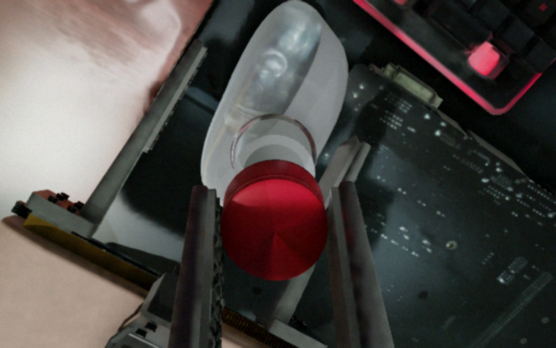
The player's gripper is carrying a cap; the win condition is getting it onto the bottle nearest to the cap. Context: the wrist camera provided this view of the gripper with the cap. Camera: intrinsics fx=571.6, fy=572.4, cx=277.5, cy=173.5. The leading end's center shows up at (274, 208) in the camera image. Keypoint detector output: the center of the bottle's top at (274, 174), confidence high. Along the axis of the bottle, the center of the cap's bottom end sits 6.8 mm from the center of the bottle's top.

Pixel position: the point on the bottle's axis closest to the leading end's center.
(274, 182)
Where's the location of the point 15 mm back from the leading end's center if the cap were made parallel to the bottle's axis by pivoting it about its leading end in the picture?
(274, 230)
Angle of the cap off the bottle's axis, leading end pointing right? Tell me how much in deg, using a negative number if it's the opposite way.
0
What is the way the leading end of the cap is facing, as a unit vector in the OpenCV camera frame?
[-0.02, -0.30, 0.95]
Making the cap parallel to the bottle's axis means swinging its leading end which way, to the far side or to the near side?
Near side
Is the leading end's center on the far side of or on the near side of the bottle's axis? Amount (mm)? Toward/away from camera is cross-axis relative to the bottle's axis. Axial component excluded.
Far side, 8.3 mm
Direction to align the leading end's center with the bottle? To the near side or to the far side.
Near side
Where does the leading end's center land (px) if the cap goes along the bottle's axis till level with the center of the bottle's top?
(273, 199)
